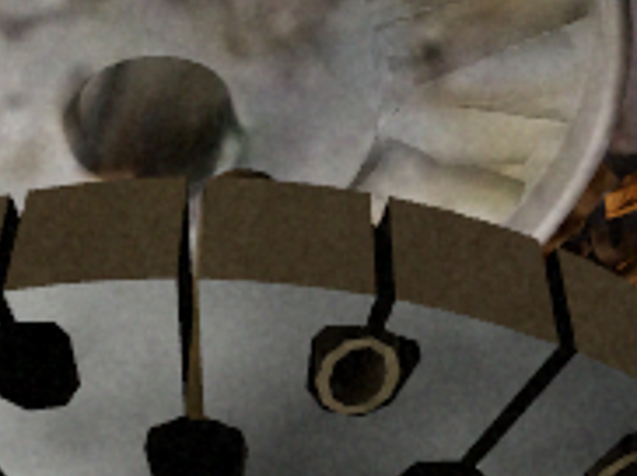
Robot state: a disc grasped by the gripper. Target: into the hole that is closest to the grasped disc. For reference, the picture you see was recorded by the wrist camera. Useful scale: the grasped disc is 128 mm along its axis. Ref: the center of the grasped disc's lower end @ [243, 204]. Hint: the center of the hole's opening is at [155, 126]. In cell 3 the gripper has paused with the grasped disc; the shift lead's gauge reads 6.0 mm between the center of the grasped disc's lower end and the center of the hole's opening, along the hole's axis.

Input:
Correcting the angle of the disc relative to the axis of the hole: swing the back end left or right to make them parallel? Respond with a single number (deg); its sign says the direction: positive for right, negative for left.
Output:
6

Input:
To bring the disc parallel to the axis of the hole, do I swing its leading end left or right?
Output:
left

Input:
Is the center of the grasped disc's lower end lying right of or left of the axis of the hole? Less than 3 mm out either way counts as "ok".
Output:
right

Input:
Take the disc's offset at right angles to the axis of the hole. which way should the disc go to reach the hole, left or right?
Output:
left

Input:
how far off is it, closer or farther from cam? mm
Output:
farther, 11.0 mm

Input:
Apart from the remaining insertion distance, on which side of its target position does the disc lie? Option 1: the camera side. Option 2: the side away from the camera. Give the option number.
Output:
2

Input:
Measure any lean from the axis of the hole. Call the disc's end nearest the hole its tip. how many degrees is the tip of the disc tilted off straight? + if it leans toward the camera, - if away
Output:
-9°

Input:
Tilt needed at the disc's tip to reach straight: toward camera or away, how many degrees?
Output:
Toward, 9°

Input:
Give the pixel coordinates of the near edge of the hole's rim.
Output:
[148, 58]

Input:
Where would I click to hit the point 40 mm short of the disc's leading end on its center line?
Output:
[232, 399]

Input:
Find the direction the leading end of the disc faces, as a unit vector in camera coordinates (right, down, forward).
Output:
[0.06, -0.68, 0.73]

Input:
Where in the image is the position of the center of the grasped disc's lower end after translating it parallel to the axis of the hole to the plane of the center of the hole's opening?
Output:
[240, 174]
